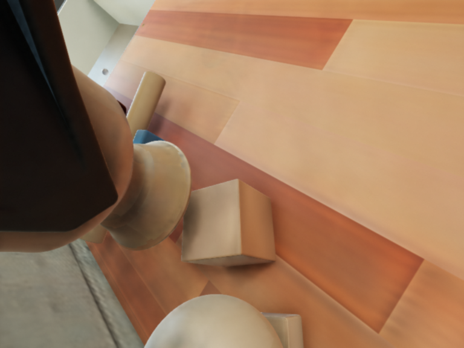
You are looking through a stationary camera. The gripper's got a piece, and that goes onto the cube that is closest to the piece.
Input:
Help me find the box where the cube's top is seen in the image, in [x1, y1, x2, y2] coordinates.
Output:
[180, 177, 240, 261]

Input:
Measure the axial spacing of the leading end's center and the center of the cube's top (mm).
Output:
20 mm

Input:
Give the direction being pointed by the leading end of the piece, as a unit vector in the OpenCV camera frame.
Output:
[0.47, 0.31, 0.82]

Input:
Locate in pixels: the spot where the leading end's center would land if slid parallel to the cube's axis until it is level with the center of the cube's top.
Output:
(184, 206)

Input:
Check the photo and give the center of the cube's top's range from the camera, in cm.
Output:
11.0 cm

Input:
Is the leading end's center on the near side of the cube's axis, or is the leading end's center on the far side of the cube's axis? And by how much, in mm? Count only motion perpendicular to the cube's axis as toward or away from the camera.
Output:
Far side, 15 mm

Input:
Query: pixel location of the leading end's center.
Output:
(149, 193)

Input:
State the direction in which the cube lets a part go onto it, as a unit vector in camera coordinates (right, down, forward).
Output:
[0.54, 0.33, 0.77]

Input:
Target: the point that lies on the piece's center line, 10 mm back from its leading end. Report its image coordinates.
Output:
(128, 186)

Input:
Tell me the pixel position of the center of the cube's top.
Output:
(209, 220)

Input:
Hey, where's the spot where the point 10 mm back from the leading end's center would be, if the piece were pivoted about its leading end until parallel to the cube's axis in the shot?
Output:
(126, 185)

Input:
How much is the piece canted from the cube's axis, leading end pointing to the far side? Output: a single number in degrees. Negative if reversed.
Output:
5

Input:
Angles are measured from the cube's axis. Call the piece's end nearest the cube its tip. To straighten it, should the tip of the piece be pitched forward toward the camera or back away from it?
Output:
The tip should be pitched forward toward the camera.
